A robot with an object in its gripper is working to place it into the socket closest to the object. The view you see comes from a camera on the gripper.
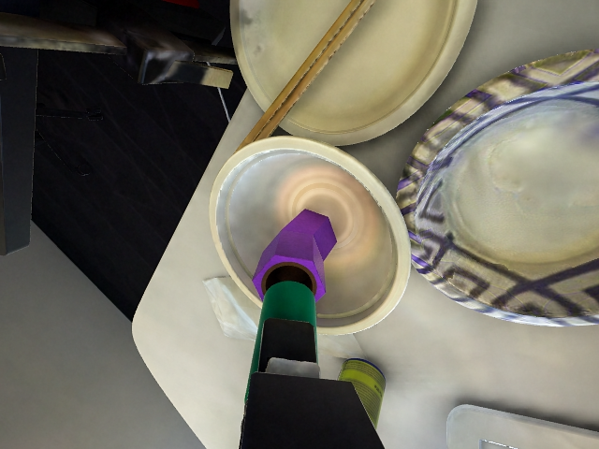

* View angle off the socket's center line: 31.5°
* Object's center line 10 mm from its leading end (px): (288, 314)
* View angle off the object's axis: 40.7°
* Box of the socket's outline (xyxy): [265, 265, 312, 307]
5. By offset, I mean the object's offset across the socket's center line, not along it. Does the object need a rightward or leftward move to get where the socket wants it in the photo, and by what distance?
Leftward, 1.4 mm
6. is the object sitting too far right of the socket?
yes
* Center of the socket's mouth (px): (288, 286)
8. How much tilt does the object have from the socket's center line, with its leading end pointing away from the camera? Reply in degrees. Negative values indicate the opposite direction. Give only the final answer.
-6.4
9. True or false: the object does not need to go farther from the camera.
False
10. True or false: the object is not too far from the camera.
True
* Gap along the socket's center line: 19.9 mm
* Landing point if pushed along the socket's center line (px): (291, 283)
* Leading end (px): (289, 301)
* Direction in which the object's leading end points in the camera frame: [0.01, -0.43, 0.90]
